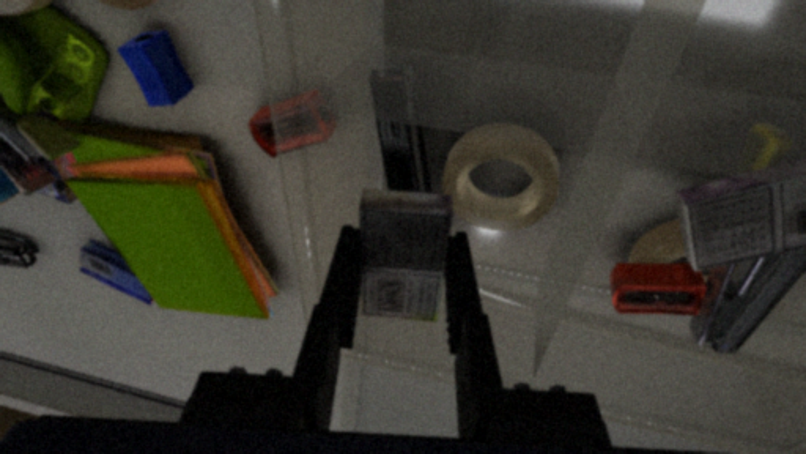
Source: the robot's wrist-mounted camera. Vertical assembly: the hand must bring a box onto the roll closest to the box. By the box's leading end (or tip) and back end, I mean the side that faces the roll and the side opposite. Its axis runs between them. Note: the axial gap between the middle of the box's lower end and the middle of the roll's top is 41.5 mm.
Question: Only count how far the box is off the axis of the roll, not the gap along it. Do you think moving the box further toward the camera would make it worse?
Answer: No
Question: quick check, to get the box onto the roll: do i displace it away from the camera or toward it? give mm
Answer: toward the camera, 3.1 mm
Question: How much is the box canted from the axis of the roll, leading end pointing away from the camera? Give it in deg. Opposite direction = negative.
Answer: +4
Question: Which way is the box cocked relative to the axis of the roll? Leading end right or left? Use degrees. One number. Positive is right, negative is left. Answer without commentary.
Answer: -9
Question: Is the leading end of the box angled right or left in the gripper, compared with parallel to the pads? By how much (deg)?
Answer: 2 degrees right
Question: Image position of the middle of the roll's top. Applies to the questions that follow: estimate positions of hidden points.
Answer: (498, 189)
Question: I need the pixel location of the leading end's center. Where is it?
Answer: (403, 250)
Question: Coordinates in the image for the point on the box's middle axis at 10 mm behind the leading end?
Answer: (401, 269)
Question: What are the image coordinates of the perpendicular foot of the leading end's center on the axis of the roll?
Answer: (489, 262)
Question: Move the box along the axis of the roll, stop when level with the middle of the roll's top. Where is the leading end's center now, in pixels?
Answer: (425, 180)
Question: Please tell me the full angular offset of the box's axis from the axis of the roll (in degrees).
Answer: 10
